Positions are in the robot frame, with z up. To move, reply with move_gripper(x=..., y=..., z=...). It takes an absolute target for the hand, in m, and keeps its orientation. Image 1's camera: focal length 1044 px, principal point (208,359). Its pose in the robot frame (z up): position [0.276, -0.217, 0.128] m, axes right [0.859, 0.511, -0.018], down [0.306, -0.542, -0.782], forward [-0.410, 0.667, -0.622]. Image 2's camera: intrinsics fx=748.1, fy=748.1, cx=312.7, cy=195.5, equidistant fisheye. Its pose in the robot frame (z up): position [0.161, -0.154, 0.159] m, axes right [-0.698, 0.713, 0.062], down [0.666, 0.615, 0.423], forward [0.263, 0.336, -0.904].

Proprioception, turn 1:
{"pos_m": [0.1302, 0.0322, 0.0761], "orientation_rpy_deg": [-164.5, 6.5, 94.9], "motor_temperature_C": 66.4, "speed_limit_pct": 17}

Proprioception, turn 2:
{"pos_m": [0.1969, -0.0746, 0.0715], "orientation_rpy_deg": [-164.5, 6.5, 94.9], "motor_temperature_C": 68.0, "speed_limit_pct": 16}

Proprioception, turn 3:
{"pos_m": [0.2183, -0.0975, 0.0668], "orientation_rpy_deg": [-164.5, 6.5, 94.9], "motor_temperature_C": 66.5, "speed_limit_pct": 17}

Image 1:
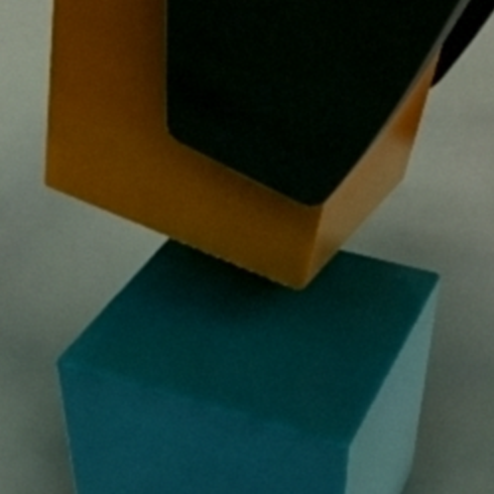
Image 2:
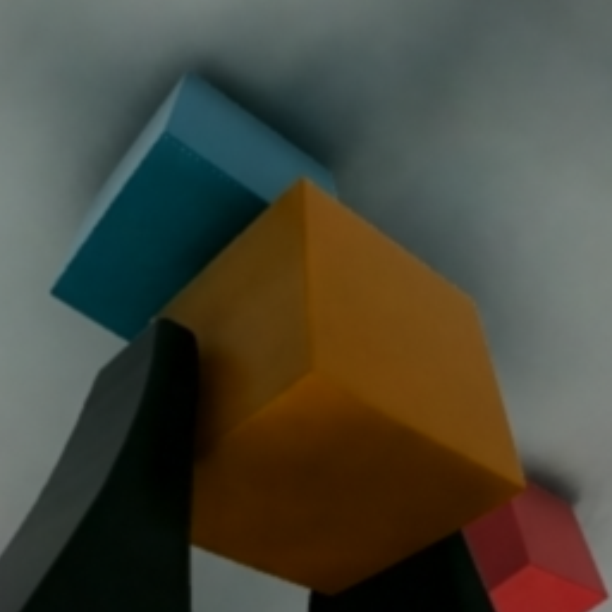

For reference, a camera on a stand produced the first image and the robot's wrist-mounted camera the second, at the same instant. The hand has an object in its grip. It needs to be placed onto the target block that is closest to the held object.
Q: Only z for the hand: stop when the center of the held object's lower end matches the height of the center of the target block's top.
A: move_gripper(x=0.2183, y=-0.0975, z=0.0584)

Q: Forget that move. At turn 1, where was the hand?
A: [0.1302, 0.0322, 0.0761]

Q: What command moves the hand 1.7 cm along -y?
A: move_gripper(x=0.2183, y=-0.1145, z=0.0668)
